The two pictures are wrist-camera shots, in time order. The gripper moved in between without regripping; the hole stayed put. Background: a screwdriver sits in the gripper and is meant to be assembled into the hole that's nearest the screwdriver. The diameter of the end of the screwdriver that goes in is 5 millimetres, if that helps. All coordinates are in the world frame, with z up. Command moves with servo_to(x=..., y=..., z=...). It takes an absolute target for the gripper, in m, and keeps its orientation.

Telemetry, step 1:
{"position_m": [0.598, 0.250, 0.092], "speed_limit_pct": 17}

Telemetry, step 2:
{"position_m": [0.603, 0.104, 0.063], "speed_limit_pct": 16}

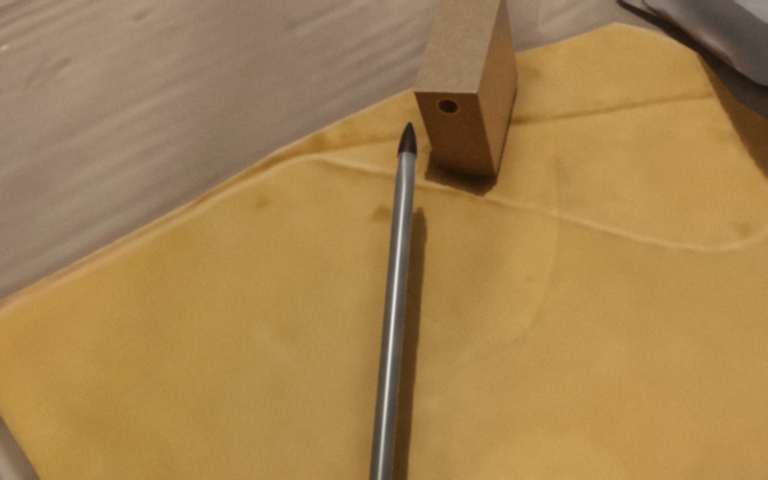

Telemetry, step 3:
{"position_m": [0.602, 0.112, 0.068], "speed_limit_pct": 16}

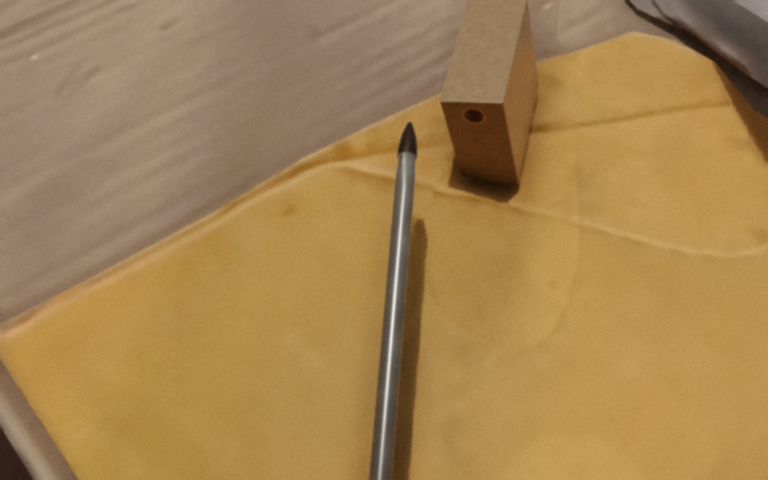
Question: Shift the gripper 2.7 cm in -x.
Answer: servo_to(x=0.575, y=0.112, z=0.068)
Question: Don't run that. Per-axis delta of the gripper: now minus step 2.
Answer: [-0.001, 0.008, 0.005]
